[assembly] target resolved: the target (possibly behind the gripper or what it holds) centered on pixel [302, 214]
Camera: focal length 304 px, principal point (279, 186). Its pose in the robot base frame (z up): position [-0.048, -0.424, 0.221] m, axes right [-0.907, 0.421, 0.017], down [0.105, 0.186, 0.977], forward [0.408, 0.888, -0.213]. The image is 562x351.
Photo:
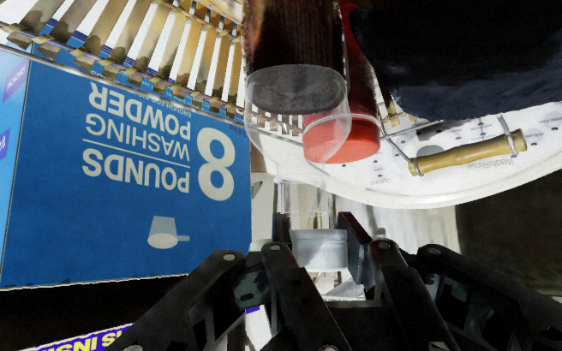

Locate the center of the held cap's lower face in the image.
(315, 230)
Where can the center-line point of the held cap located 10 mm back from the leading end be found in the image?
(316, 250)
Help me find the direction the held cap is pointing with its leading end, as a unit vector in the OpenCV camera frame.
[-0.01, -0.98, 0.20]
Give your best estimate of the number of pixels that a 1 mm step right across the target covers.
1.8
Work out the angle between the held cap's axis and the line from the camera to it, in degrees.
87
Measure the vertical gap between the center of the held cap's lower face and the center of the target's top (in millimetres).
10
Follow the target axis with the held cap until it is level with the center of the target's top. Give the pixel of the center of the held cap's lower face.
(315, 211)
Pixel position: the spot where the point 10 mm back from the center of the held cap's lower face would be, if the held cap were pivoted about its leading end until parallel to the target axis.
(316, 250)
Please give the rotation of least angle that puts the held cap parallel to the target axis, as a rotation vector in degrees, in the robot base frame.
[0, -1, 0]
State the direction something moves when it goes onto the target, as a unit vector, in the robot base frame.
[0.00, 0.00, -1.00]
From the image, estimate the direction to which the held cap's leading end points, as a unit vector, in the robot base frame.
[-0.01, -0.01, -1.00]
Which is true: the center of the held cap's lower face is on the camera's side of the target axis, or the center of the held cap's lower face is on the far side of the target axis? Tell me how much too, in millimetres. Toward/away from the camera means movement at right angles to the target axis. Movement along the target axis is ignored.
Hard to tell from this view: somewhere between 14 mm to the camera's side and 4 mm to the far side. I'd look again from closer, or from another side.
